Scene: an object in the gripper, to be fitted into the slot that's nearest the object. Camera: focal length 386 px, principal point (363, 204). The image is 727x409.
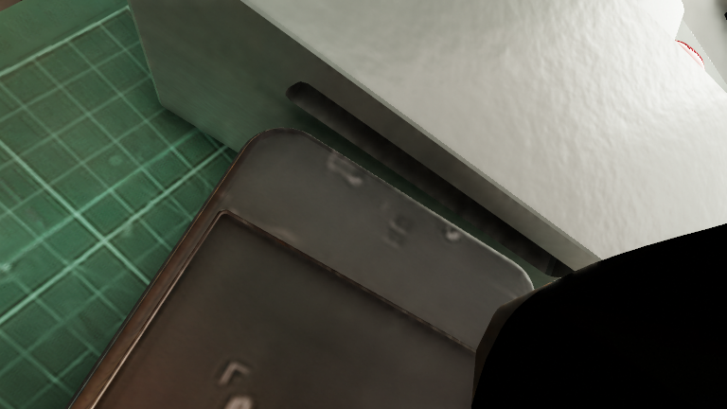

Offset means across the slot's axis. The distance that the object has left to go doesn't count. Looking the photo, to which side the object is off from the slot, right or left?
Left

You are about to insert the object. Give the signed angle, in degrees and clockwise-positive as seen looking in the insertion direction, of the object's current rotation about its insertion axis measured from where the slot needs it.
-5°

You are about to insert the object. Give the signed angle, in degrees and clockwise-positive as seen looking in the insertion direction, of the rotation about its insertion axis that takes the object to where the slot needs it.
+5°

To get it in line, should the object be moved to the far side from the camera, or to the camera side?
To the camera side, 3.3 mm.

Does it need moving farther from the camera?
No.
